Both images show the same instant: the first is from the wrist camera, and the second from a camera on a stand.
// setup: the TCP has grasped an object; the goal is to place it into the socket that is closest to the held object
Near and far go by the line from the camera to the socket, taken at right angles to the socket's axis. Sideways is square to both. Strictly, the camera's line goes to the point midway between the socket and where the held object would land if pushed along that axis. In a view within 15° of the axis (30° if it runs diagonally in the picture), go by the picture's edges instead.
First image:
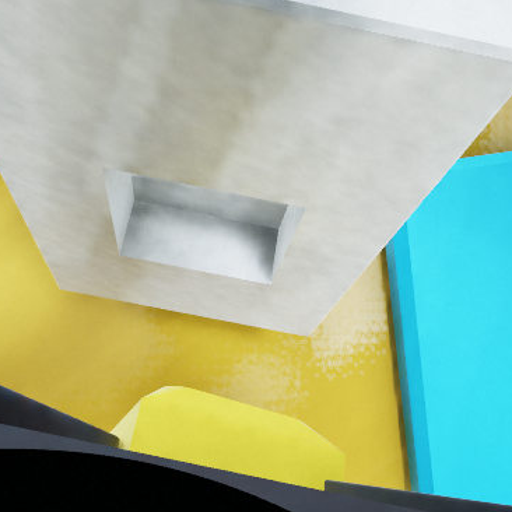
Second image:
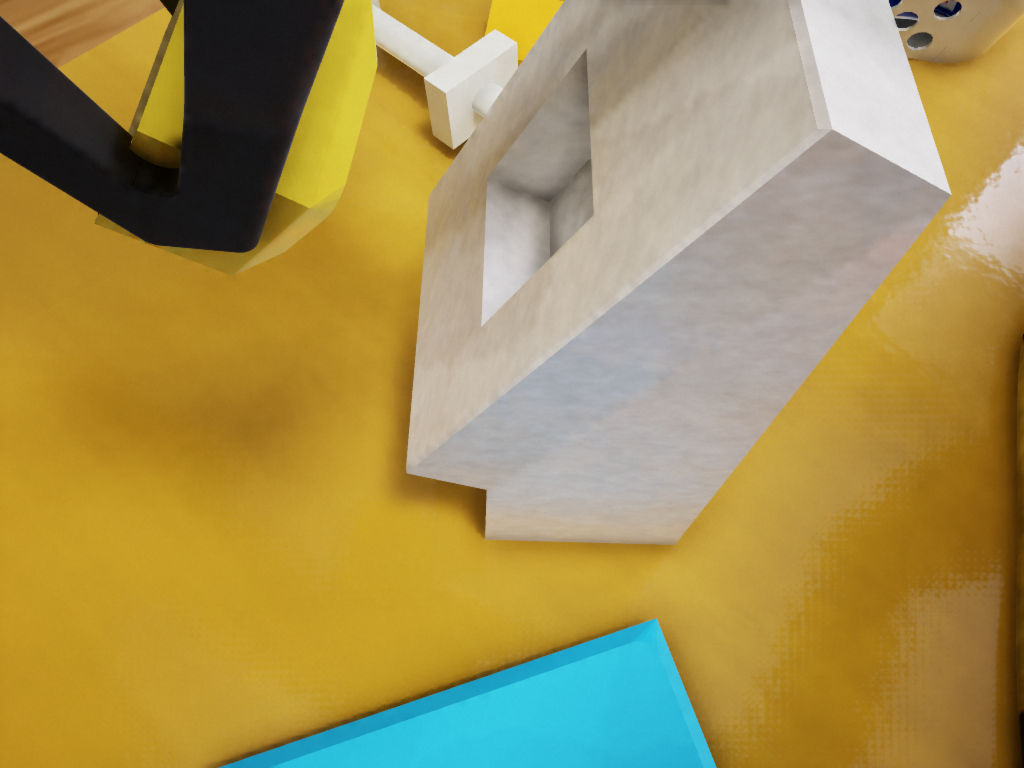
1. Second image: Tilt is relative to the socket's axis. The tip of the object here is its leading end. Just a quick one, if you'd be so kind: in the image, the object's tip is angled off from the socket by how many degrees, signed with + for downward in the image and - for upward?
+5.7°

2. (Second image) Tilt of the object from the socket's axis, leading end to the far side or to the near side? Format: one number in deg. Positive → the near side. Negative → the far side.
-4.7

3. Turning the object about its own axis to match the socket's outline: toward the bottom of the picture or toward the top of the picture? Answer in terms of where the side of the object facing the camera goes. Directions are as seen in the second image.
Up

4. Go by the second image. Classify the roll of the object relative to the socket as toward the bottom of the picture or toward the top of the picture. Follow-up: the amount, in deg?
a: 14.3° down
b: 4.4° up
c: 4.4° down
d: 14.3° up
a

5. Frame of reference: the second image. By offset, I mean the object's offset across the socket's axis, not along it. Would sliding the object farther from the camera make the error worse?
No

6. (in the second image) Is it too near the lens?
Yes

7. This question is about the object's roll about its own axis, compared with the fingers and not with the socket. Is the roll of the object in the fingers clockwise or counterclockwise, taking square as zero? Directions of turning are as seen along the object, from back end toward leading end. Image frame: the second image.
Clockwise

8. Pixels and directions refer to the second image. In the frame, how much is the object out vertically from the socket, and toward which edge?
7 mm, toward the bottom edge
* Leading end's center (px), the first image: (216, 420)
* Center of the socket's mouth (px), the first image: (199, 235)
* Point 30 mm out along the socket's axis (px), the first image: (168, 383)
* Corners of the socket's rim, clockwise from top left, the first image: (101, 167), (306, 208), (270, 284), (119, 255)
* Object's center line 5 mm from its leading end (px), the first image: (211, 448)
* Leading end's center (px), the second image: (326, 159)
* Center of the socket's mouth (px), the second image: (531, 193)
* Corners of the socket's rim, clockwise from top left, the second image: (586, 48), (593, 214), (481, 326), (487, 177)
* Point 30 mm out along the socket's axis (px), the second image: (364, 125)
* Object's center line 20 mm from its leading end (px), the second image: (185, 90)
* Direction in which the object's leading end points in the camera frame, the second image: [0.80, 0.30, 0.52]
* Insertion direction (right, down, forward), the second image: [0.87, 0.24, 0.43]
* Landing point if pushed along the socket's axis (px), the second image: (532, 236)
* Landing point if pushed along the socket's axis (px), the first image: (246, 243)
